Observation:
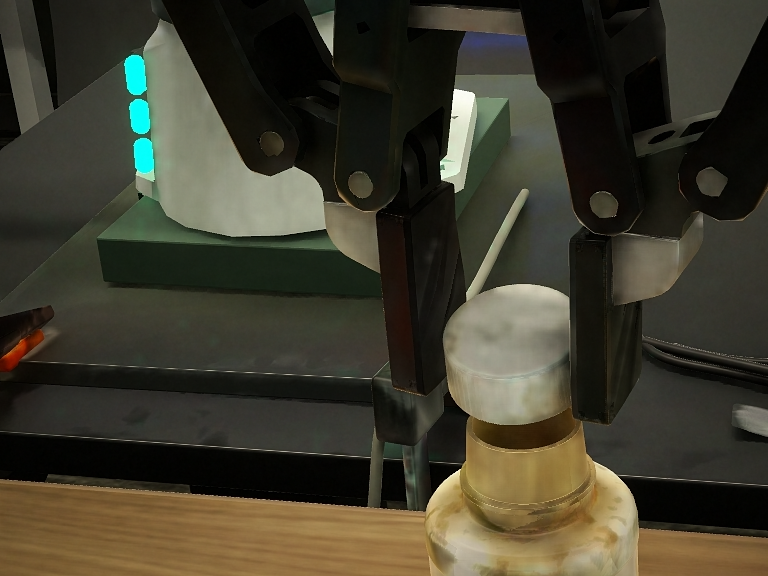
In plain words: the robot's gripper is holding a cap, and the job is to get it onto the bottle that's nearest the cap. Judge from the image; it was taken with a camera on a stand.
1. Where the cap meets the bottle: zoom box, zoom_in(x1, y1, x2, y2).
zoom_in(430, 280, 650, 500)
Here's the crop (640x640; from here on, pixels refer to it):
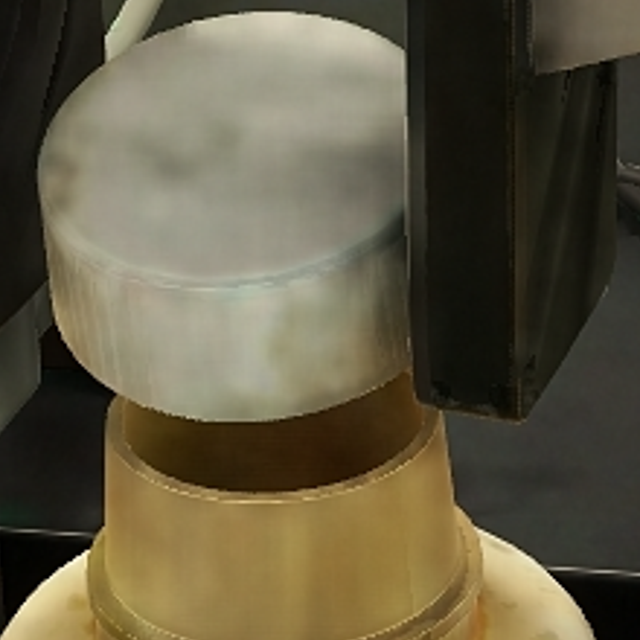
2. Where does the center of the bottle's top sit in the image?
(273, 411)
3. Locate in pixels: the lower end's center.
(262, 275)
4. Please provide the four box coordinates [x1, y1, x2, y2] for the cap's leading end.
[53, 135, 476, 425]
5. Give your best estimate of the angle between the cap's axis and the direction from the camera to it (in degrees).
47.3°
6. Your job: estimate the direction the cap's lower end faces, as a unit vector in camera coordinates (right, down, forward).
[0.18, 0.76, 0.62]
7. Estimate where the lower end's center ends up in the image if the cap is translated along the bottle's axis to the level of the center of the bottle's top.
(271, 397)
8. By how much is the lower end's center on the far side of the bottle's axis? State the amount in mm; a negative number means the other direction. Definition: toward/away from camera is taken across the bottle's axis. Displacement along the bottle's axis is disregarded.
1.8
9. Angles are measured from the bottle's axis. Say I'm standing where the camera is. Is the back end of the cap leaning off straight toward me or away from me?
Toward
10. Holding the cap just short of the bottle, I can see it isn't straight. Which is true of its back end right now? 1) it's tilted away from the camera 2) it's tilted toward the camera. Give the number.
2
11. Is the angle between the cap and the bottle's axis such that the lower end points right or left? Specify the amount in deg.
Right, 4.3°
